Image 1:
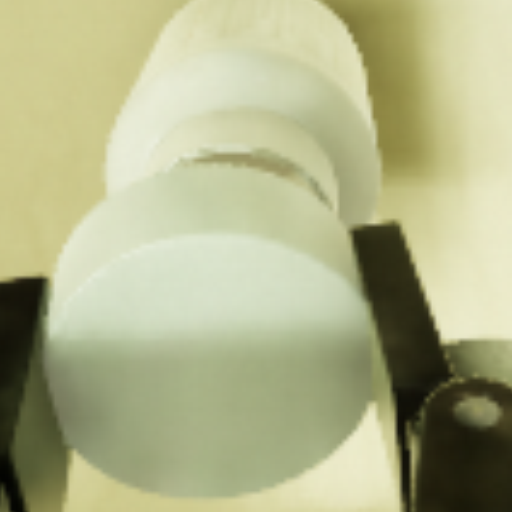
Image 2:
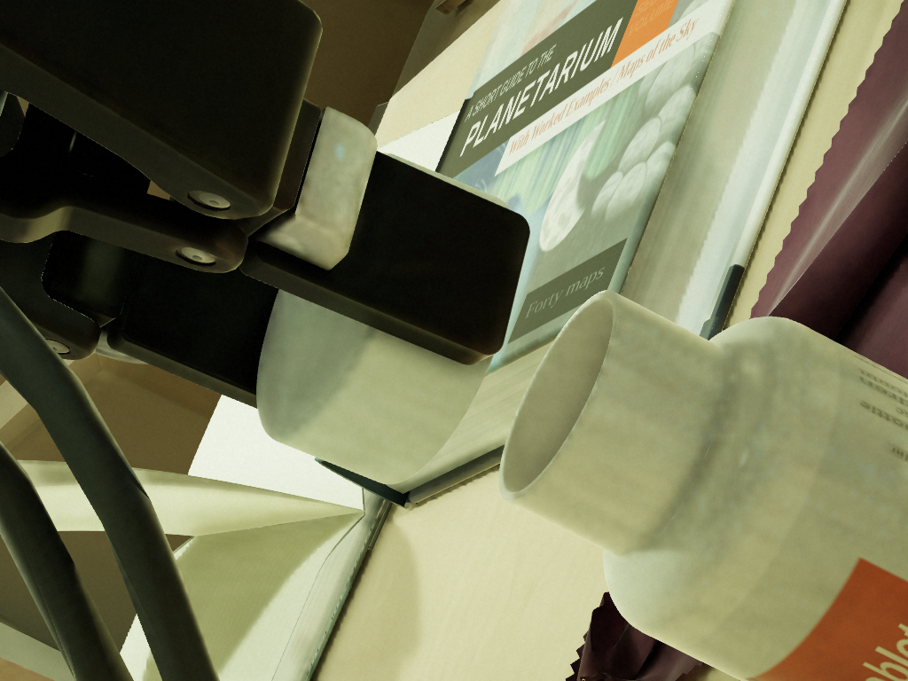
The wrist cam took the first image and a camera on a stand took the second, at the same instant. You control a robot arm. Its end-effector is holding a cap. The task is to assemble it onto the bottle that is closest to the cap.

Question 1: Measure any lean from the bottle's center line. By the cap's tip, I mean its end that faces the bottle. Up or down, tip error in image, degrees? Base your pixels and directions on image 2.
Up 4°
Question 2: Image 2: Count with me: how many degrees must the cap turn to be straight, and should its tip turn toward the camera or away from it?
8 degrees, toward the camera.
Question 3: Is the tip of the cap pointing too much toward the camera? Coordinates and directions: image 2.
No
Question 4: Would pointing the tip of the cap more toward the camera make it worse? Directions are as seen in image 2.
No
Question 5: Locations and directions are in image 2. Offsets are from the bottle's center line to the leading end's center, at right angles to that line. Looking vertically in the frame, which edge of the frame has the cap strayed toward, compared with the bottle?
The bottom edge
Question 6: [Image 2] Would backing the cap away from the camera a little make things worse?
Yes
